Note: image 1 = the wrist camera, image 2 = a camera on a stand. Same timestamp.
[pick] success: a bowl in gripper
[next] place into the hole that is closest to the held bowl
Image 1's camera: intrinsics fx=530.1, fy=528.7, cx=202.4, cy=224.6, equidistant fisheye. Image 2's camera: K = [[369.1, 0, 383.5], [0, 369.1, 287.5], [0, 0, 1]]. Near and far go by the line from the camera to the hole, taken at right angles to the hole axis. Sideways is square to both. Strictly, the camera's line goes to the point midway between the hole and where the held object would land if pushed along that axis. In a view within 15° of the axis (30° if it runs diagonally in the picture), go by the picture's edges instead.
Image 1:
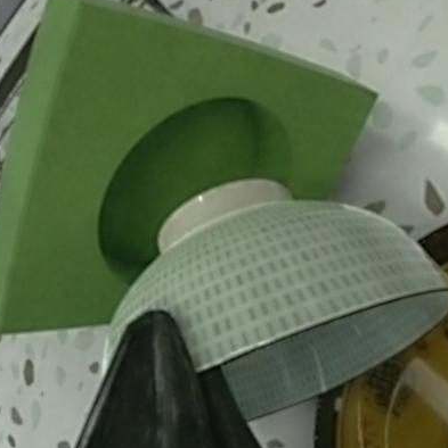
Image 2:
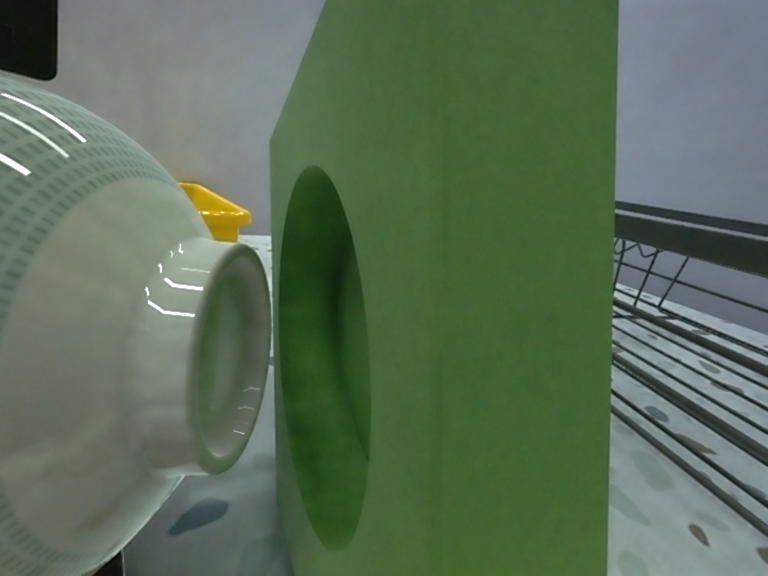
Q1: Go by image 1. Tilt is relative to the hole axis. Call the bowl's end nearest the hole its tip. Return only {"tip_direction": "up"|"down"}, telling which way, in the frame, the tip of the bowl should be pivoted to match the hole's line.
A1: {"tip_direction": "down"}

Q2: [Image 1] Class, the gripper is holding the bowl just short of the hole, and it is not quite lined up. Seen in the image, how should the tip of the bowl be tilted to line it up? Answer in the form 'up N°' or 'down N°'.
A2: down 21°
